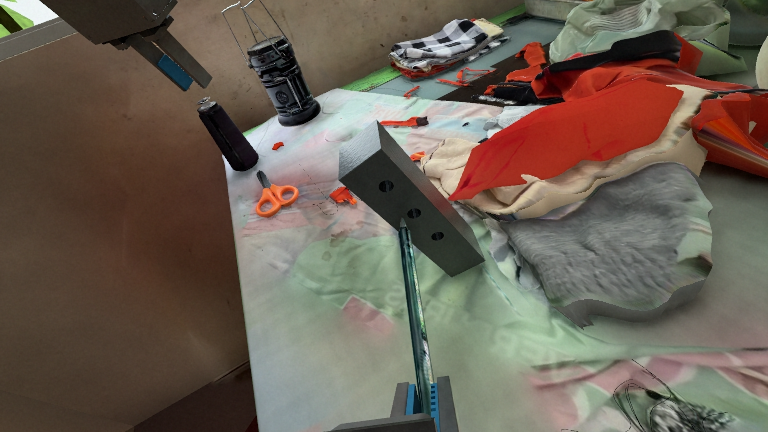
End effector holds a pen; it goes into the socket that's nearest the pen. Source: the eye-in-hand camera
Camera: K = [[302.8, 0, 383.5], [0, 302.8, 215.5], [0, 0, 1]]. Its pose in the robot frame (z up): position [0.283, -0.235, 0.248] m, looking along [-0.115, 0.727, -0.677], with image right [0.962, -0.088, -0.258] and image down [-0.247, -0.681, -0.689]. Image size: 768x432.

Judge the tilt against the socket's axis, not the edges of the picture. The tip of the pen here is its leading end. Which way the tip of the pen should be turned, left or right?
It should be turned to the left.
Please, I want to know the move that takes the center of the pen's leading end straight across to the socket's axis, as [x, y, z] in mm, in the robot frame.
[9.1, 0.0, -0.2]
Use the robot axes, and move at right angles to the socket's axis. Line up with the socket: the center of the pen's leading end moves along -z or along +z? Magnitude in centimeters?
0.0 cm
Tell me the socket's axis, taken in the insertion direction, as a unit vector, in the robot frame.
[0.00, 1.00, 0.00]
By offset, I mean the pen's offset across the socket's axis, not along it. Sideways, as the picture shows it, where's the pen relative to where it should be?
Too far left
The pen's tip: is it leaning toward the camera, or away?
toward
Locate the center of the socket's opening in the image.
[414, 213]
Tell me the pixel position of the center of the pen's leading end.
[401, 216]
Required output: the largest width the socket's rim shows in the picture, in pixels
14
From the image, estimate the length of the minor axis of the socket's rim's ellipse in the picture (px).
10
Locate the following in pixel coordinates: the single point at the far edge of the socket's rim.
[415, 218]
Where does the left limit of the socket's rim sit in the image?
[407, 215]
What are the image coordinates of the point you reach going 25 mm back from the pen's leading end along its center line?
[405, 244]
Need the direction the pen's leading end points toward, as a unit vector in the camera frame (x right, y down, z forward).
[-0.07, -0.76, 0.64]
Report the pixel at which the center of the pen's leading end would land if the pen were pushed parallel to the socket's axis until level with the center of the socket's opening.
[401, 216]
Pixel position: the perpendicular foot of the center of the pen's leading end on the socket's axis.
[414, 213]
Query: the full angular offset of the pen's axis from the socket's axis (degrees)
7
